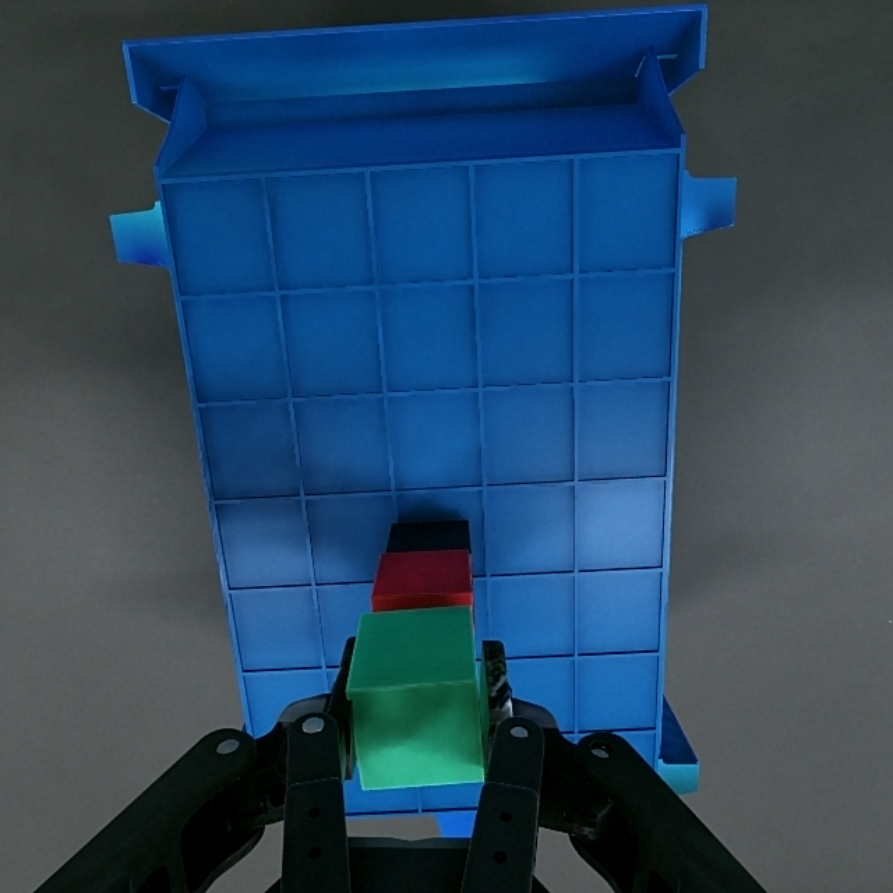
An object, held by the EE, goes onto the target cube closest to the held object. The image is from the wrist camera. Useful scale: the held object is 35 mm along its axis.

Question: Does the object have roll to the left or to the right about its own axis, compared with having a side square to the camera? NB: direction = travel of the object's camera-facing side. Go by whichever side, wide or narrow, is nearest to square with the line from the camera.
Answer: left

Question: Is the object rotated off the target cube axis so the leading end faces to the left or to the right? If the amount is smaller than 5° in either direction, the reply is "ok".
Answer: ok

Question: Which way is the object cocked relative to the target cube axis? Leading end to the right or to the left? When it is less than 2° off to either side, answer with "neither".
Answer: neither

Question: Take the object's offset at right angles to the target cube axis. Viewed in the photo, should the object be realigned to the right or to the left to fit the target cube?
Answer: Right

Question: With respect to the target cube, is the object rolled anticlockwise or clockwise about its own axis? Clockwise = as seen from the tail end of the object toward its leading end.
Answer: anticlockwise

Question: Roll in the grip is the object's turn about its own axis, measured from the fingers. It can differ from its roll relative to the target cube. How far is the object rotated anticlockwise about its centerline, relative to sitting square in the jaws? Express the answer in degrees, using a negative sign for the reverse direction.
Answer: 5

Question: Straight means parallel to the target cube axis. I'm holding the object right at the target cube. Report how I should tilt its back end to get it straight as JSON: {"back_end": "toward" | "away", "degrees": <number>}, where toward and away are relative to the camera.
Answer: {"back_end": "toward", "degrees": 4}

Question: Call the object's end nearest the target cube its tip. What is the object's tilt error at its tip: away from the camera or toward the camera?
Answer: The tip is off by 4° toward the camera.

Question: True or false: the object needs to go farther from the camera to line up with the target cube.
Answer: True

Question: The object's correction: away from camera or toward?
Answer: Away from the camera.
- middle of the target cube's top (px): [424, 639]
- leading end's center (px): [420, 654]
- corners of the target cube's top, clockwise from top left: [369, 596], [472, 591], [476, 680], [377, 685]
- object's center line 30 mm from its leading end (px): [418, 724]
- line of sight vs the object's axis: 38°
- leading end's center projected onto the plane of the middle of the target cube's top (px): [422, 628]
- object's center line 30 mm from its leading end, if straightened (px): [416, 718]
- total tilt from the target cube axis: 4°
